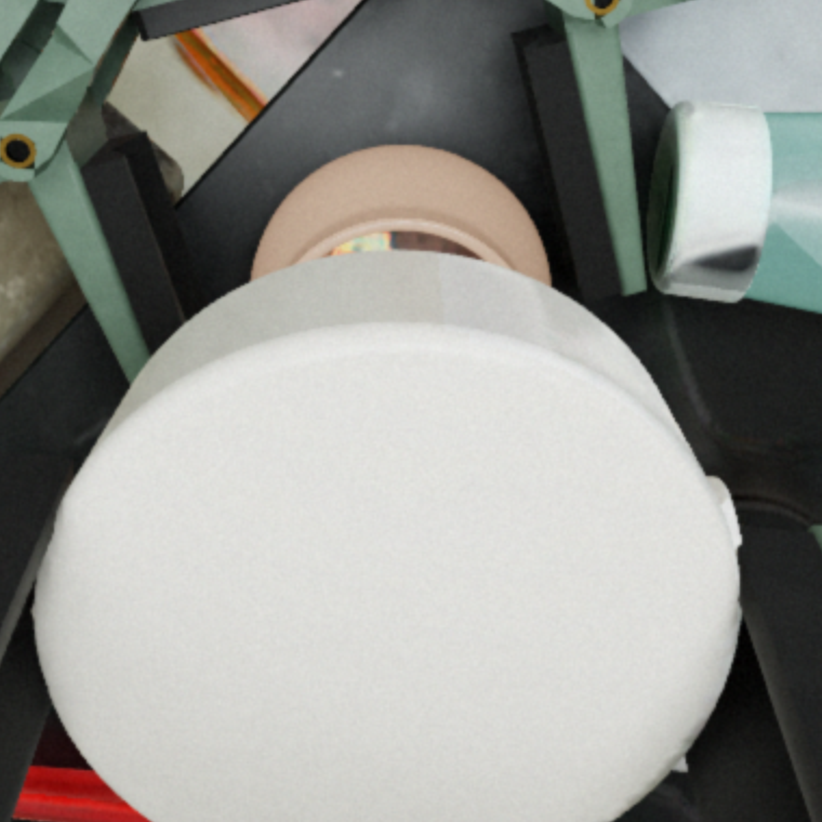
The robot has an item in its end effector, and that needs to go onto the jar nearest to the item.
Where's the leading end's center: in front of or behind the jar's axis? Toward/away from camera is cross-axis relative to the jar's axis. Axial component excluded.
In front
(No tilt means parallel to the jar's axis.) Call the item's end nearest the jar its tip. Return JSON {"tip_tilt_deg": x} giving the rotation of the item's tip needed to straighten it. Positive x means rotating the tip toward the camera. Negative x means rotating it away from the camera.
{"tip_tilt_deg": -9}
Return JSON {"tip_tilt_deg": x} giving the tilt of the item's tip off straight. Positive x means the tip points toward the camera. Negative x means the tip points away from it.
{"tip_tilt_deg": 9}
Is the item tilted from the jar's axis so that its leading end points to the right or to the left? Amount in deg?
0 degrees
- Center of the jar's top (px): (401, 354)
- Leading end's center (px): (396, 512)
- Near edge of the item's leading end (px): (399, 246)
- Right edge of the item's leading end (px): (681, 511)
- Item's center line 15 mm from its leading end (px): (394, 625)
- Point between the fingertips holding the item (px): (397, 541)
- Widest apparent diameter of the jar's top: 280 px
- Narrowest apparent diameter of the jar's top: 263 px
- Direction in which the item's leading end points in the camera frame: [-0.05, -0.36, 0.93]
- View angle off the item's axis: 37 degrees
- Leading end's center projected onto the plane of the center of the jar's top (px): (400, 278)
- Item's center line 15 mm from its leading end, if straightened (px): (394, 600)
